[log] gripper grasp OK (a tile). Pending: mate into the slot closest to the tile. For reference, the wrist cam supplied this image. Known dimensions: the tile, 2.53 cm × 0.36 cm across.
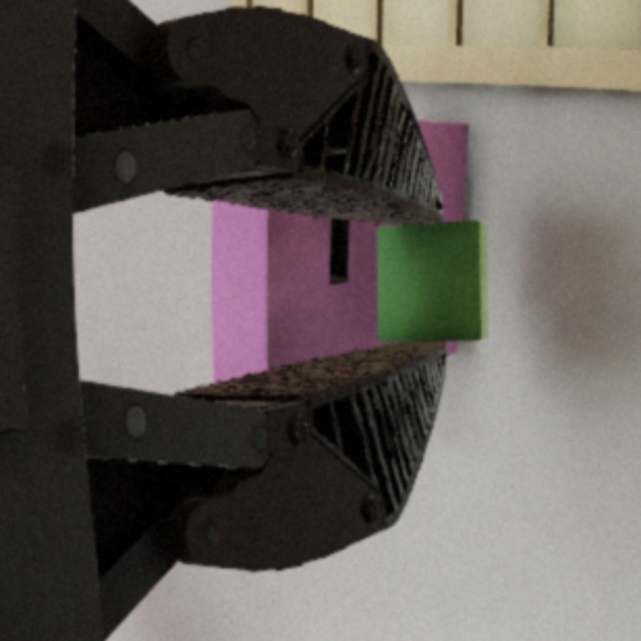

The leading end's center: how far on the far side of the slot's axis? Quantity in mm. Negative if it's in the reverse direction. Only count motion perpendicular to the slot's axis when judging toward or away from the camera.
-2
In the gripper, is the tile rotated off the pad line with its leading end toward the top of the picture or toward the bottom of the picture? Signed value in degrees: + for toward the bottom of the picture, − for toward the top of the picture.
0
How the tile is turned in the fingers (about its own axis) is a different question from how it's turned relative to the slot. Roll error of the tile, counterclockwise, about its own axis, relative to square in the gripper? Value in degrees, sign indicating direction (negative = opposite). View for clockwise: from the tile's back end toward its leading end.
-2
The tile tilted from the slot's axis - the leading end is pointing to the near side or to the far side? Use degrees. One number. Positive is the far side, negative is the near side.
-11
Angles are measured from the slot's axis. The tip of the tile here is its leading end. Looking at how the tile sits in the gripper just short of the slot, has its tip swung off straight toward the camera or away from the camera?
Its tip has swung 11° toward the camera.
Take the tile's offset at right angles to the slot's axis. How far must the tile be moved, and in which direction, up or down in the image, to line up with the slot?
13 mm up
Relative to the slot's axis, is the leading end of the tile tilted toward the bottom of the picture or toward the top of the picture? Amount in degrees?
Down, 10°
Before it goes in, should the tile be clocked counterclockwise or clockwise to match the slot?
counterclockwise
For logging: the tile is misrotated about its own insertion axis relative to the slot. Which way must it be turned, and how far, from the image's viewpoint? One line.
counterclockwise 8 degrees
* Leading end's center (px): x=381, y=284
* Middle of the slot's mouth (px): x=340, y=220
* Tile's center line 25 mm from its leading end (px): x=482, y=280
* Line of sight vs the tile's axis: 60°
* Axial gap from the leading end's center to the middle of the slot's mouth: 17 mm
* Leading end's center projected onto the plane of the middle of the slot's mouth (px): x=327, y=274
